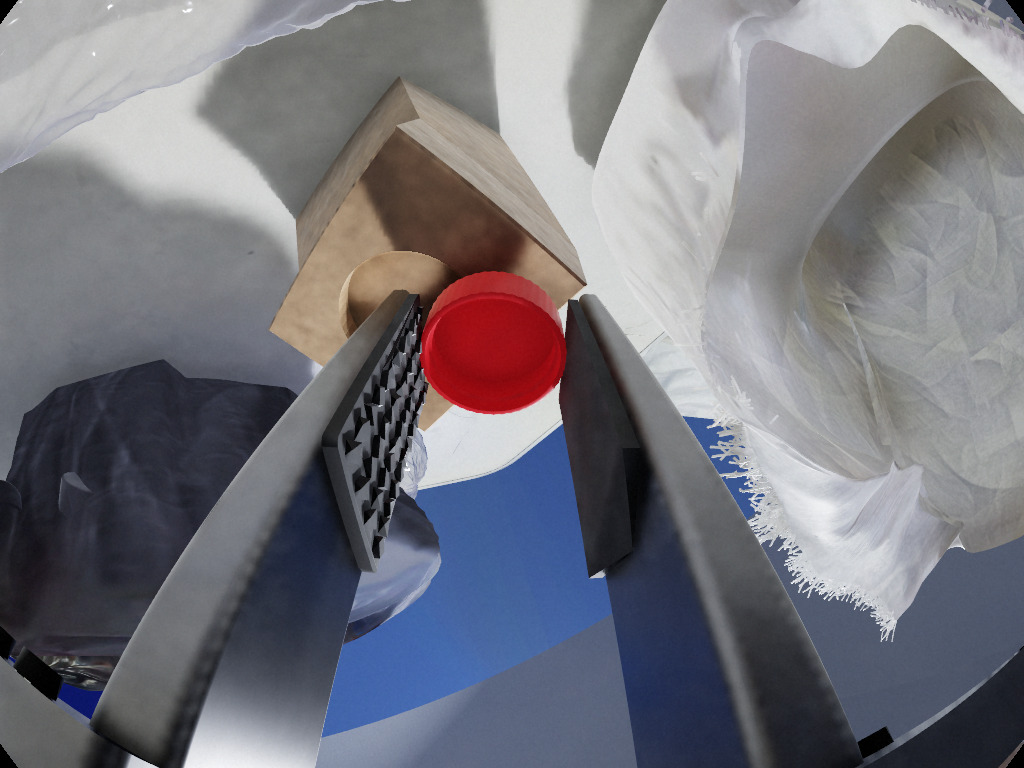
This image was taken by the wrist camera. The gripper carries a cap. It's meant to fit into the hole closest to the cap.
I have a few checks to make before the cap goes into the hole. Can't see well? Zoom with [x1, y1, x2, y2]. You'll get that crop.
[340, 30, 870, 560]
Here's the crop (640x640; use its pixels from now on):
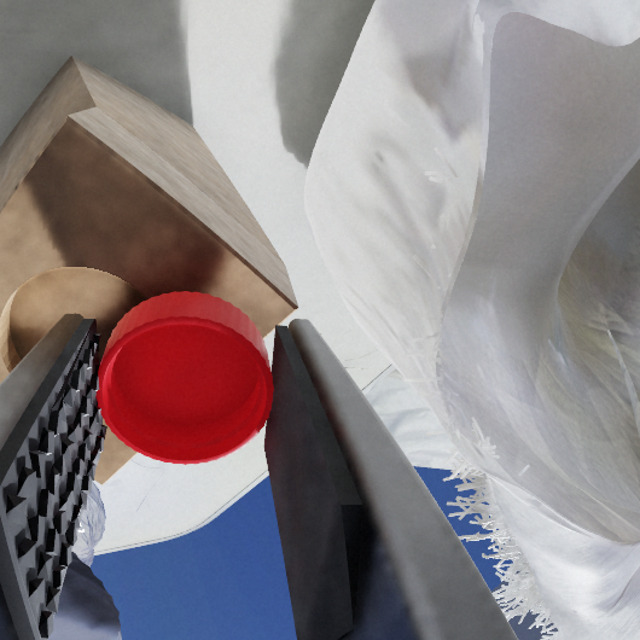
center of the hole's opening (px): (80, 348)
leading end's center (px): (186, 363)
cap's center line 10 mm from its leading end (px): (184, 393)
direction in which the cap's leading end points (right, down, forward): [0.00, -0.61, 0.79]
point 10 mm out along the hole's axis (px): (69, 375)
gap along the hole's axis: 6.9 mm
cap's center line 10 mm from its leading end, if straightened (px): (183, 394)
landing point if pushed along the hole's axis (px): (188, 345)
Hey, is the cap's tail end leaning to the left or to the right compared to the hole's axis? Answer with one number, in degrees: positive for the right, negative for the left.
1
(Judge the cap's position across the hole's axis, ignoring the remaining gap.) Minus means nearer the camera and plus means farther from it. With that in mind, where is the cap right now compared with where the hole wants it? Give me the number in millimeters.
-7.3 mm
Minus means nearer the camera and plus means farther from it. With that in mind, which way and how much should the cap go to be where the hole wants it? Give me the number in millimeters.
+7.3 mm
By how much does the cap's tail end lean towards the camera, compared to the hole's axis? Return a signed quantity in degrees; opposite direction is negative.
1
